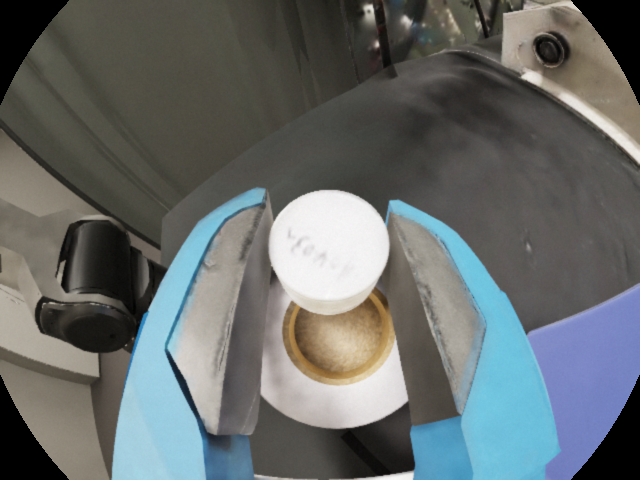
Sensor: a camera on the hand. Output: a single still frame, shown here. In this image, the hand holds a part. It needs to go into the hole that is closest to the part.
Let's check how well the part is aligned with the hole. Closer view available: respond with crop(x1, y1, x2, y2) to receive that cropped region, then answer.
crop(130, 100, 510, 480)
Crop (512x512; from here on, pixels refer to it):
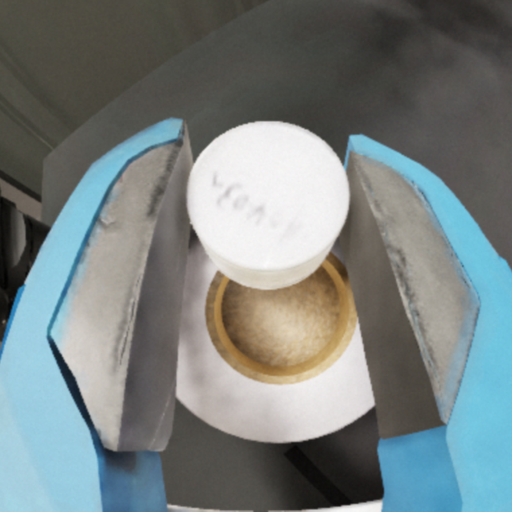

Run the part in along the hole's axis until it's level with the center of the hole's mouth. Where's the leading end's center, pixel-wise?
[267, 225]

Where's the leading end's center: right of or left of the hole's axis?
left

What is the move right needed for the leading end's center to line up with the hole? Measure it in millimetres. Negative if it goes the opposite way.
4

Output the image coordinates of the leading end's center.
[267, 220]

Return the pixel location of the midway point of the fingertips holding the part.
[268, 158]

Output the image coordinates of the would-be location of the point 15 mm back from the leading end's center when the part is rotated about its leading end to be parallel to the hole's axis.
[266, 207]

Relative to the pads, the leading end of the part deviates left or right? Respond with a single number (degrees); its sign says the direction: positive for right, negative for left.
-0.1

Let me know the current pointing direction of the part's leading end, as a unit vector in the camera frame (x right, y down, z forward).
[0.03, 0.42, 0.91]

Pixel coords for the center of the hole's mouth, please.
[282, 310]

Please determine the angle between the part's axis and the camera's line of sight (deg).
18.9

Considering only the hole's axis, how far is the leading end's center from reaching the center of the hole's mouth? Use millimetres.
Unclear when looking along the axis: about 3 to 14 mm. A side view would help.

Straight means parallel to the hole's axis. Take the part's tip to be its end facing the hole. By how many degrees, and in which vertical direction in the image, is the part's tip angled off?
6.0° down

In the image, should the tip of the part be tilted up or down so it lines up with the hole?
up

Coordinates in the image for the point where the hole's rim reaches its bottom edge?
[282, 376]

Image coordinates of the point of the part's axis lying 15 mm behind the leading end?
[267, 201]

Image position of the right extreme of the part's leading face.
[335, 219]

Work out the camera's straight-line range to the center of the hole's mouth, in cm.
10.0 cm

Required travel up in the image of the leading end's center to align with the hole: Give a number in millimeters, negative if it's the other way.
-27

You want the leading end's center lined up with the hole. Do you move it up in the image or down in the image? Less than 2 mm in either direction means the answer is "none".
down
